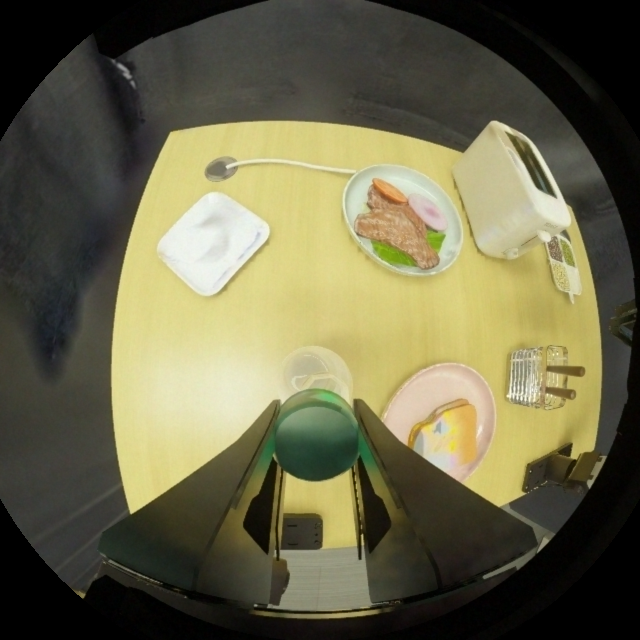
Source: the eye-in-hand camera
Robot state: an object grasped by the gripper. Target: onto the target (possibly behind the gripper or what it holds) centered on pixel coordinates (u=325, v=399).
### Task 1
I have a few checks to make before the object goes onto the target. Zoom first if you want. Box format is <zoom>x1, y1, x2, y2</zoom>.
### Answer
<zoom>230, 340, 390, 500</zoom>
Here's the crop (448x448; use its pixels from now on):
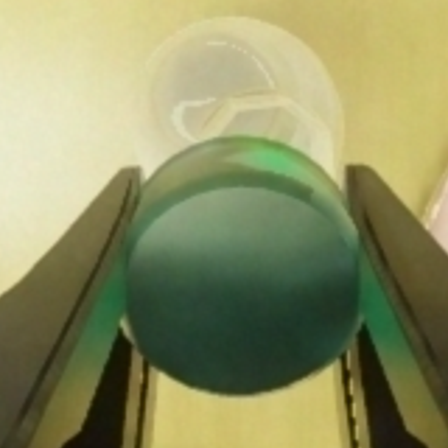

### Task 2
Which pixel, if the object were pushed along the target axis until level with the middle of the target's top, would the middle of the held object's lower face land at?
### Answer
(228, 206)

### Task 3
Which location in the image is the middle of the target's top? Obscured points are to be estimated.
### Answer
(267, 165)

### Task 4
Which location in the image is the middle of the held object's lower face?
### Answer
(240, 245)

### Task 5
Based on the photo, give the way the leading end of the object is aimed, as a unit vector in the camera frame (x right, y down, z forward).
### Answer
[-0.03, 0.08, 1.00]

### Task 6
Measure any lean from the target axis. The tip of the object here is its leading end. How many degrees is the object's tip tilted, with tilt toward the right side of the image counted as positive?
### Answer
3.6°

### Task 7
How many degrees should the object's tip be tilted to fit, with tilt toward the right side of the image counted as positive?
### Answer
-3.6°

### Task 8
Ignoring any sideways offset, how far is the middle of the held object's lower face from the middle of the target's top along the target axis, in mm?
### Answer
Hard to tell from nearly end-on: probably 16 to 29 mm. A look from the side would settle it.

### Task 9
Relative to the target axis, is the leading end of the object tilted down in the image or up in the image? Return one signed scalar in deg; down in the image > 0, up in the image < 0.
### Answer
-4.2

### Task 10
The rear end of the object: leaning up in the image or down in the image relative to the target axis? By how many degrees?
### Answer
down, 4.2°

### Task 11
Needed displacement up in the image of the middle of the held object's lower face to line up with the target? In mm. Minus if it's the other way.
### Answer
7.3

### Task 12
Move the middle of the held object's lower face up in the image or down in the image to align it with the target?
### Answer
up
